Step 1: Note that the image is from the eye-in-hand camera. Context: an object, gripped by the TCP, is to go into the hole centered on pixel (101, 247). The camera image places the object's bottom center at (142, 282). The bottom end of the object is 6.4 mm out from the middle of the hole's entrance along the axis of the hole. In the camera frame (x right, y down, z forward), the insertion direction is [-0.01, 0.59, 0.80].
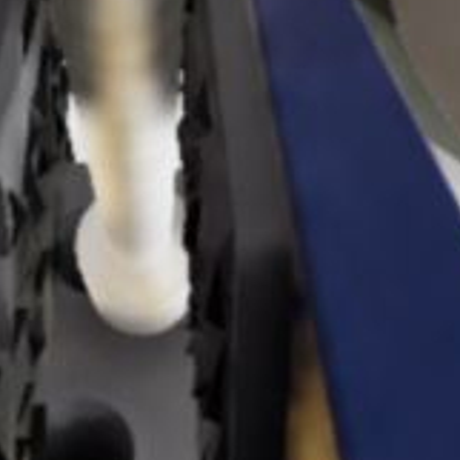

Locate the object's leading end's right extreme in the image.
(194, 276)

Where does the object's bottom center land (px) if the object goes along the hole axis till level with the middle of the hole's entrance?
(144, 302)

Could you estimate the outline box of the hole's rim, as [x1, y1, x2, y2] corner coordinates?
[46, 202, 156, 294]

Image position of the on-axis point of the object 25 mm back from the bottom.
(138, 258)

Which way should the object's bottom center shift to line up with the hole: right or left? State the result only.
Left

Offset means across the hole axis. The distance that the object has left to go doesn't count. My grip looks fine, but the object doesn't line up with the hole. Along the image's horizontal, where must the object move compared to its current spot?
To the left of it.

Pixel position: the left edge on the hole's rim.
(47, 253)

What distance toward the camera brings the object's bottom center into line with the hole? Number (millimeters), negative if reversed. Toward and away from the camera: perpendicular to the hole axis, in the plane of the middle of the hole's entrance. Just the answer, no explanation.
-11.4

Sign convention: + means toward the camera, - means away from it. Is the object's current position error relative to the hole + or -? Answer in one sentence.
The error is +.

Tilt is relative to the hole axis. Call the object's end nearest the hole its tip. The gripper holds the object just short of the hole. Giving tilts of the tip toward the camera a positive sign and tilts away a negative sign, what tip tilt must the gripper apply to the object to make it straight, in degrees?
+22.0°

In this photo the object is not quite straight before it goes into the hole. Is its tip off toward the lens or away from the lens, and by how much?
Away from the lens, 22.0°
